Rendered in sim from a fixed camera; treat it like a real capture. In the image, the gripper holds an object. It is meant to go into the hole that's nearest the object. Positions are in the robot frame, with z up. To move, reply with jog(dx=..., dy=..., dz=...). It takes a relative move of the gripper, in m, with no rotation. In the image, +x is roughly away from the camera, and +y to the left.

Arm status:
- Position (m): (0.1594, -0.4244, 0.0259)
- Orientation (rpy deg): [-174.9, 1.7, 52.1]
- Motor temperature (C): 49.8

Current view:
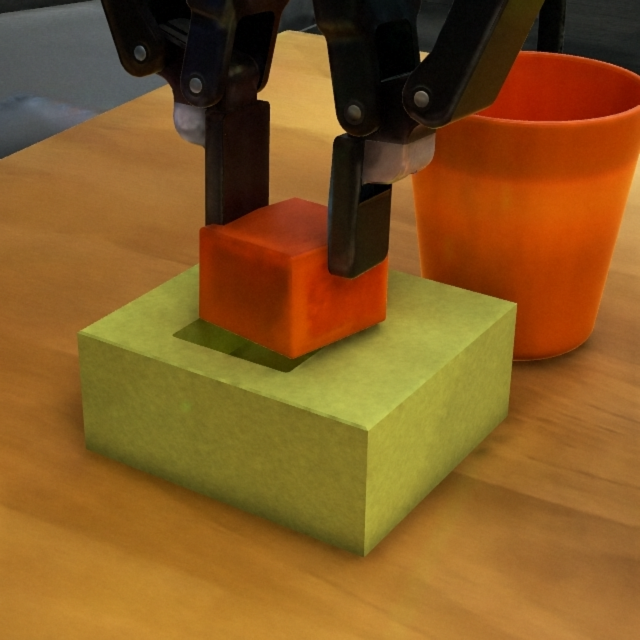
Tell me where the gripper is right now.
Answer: (0.1594, -0.4244, 0.0259)

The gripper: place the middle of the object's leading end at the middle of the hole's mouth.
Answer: jog(dx=-0.0012, dy=0.0068, dz=-0.0013)

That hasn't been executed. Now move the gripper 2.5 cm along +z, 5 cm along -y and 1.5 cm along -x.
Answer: jog(dx=-0.0150, dy=-0.0500, dz=0.0250)
